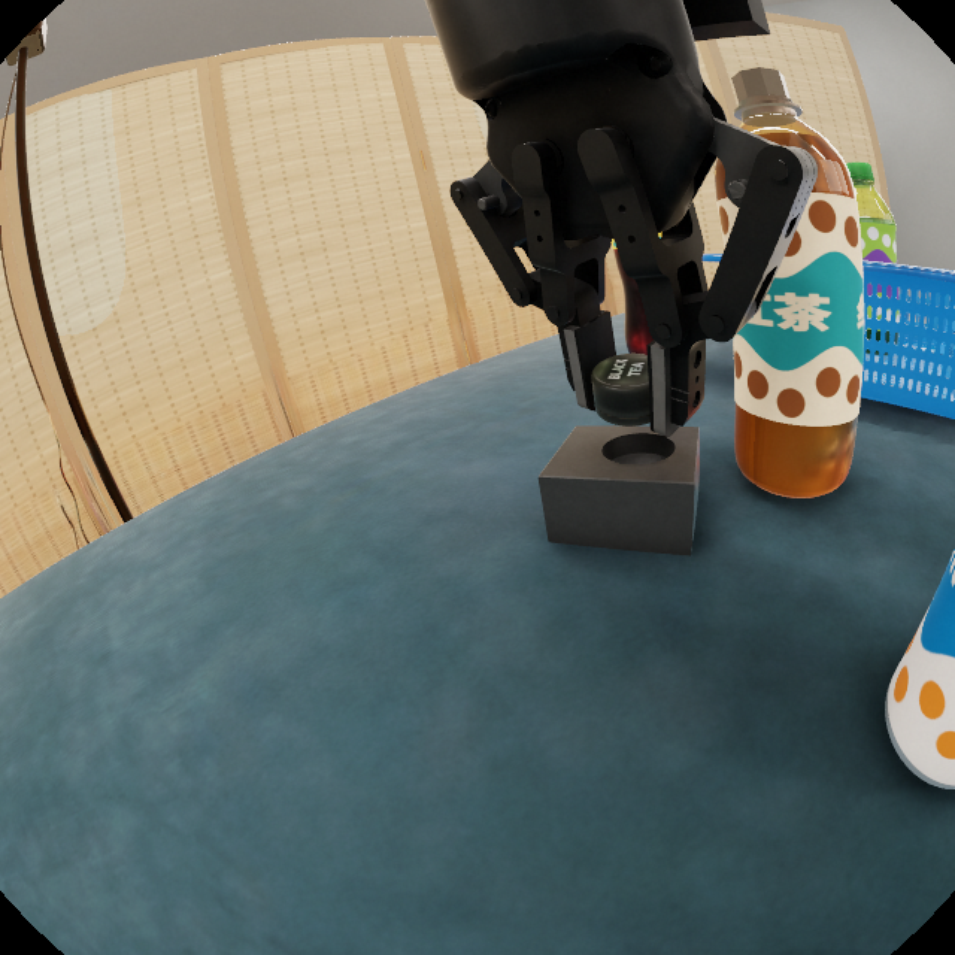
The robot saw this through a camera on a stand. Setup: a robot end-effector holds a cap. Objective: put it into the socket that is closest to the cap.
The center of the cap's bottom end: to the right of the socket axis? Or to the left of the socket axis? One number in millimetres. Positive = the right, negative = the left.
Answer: -1.3
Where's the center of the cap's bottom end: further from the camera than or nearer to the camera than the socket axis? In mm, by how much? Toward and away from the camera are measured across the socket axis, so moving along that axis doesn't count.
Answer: nearer, 1.2 mm
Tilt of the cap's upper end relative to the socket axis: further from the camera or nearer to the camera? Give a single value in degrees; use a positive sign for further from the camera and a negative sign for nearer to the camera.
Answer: -14
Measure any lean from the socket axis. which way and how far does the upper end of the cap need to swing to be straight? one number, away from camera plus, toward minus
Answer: +14°
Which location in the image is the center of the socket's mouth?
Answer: [638, 447]
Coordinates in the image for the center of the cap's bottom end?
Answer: [632, 404]
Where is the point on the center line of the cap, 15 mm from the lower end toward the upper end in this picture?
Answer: [628, 372]
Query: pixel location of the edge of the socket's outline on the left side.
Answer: [601, 449]
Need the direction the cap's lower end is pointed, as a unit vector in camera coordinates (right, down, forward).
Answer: [0.28, 0.74, 0.61]
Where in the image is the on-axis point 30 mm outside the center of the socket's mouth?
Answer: [632, 378]
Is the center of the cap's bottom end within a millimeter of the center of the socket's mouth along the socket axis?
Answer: no
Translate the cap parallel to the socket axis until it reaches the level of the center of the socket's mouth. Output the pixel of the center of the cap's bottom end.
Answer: [635, 449]
